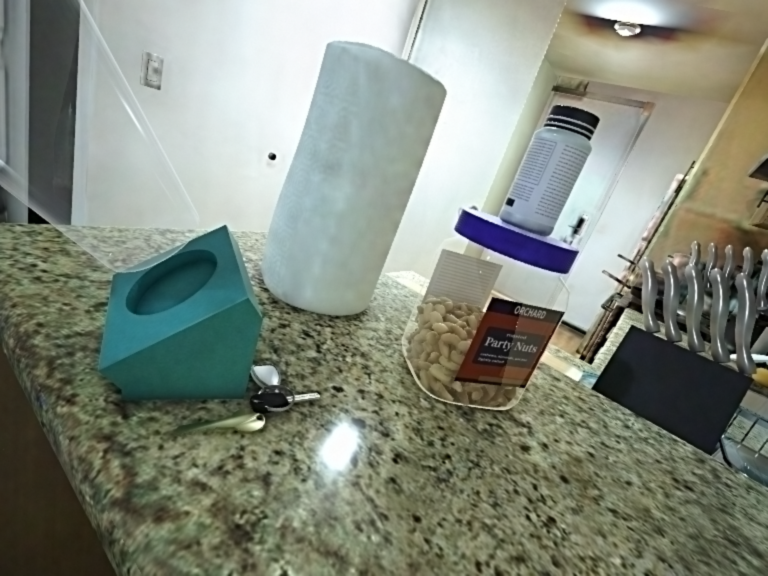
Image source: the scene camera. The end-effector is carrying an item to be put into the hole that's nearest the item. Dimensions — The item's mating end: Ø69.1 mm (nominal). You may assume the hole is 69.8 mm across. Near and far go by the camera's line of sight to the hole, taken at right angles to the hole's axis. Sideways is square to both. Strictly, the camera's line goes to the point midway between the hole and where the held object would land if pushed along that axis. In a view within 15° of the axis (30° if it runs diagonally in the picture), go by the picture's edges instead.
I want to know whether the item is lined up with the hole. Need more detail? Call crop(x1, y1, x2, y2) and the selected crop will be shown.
crop(0, 0, 410, 410)
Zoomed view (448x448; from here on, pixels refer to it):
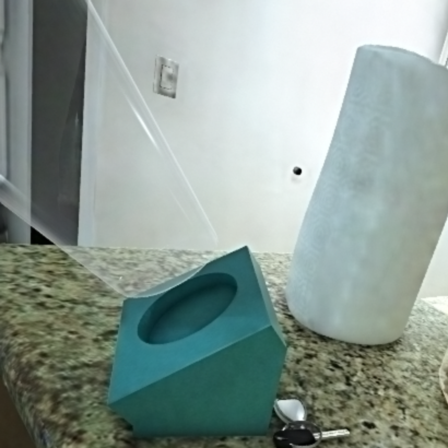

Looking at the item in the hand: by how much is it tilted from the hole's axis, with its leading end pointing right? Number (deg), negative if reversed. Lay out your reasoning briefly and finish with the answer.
Leading end at x=172, y=265
50 mm back along its center line: x=115, y=197
If it were straight, that would be at x=117, y=197
The difference has a component of 2.0 px left
At about 1.93 px/mm, that's 2.0 / 1.93 = 1.0 mm
Its tail end leans asin(1.0 / 50) = 1° that way, so its leading end points right
Answer: 1

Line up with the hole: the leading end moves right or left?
Left

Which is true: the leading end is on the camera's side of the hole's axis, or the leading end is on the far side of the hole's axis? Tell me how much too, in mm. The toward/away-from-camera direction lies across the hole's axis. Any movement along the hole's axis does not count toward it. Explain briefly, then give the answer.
Leading end at x=172, y=265, hole at x=188, y=305
Gap along the axis ≈ 27.4 mm
Pushed straight in, it lands at x=197, y=296
Its miss has a component of 2.9 px away from the camera
Scale that way ≈ 0.71 px/mm
Offset = 2.9 / 0.71 = 4.1 mm
Answer: Far side, 4.1 mm
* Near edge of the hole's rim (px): x=205, y=327
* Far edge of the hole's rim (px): x=173, y=287
